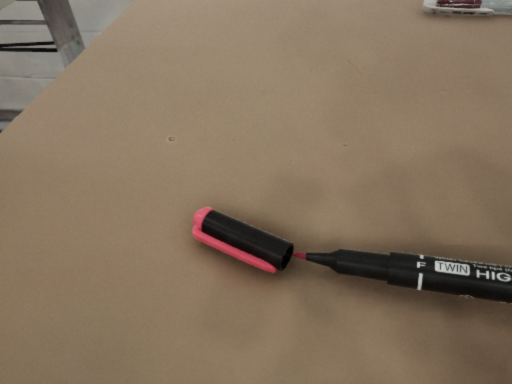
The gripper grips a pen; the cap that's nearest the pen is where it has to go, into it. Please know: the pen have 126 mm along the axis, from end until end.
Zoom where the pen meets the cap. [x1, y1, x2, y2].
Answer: [270, 200, 390, 320]
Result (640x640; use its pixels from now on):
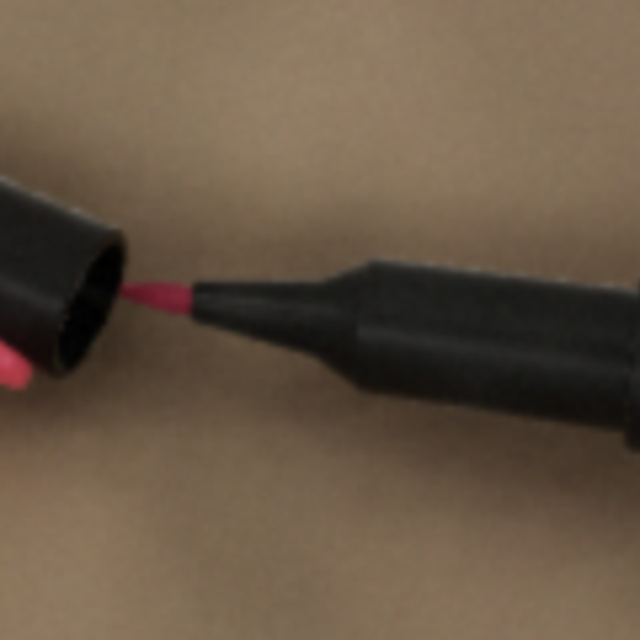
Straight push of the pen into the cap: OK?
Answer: No. Tilt the pen's rear end 16° toward the bottom of the picture, pivoting on its leading end. Then guide it straight in.
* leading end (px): (118, 290)
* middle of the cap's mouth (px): (90, 305)
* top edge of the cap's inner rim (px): (117, 243)
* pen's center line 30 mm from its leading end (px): (612, 359)
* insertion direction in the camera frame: [-0.85, -0.33, 0.41]
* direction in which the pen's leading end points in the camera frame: [-0.93, -0.08, 0.36]
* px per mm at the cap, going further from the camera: 4.4
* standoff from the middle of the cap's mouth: 1.7 mm
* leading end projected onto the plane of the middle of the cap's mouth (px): (95, 280)
